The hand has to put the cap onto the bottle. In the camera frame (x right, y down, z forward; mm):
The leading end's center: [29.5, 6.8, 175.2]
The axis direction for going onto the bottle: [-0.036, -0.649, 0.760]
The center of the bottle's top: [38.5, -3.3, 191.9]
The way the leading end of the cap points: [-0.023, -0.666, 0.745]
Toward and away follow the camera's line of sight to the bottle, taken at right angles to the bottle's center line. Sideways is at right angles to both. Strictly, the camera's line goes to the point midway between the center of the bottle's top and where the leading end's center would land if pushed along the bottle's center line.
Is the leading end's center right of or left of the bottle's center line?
left
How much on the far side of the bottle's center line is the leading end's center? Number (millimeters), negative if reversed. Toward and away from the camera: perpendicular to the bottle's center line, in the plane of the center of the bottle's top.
-6.0
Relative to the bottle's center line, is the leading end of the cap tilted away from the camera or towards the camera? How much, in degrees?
1.0° towards
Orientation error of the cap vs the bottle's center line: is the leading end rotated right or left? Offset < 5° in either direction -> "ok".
ok
